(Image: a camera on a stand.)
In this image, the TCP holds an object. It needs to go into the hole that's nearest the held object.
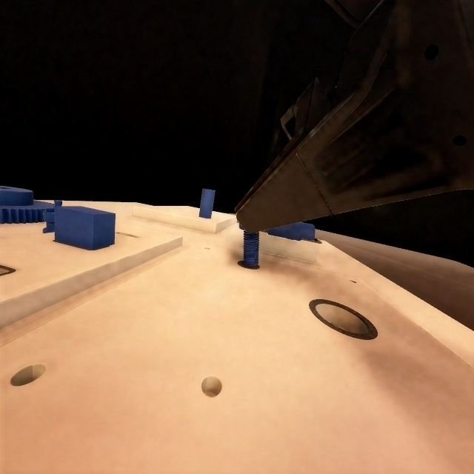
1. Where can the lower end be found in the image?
(250, 263)

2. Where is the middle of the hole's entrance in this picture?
(248, 264)

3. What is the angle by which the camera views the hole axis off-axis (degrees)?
70.7°

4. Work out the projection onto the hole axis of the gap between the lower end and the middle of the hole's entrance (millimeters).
1.8 mm

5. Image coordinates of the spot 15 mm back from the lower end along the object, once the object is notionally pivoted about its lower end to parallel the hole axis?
(256, 237)

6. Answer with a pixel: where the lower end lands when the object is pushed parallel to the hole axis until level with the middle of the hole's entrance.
(250, 266)

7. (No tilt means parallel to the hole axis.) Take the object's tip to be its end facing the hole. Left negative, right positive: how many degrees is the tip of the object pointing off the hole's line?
9.3°

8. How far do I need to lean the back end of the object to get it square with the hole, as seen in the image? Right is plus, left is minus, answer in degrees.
9.3°

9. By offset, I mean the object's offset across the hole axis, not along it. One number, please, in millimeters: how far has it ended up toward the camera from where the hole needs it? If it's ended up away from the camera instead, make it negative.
+2.6 mm

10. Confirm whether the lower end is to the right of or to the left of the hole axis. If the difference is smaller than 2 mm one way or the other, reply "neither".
neither

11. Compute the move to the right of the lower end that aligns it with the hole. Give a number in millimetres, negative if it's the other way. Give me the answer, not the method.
-1.1

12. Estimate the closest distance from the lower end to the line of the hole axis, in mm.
2.8 mm
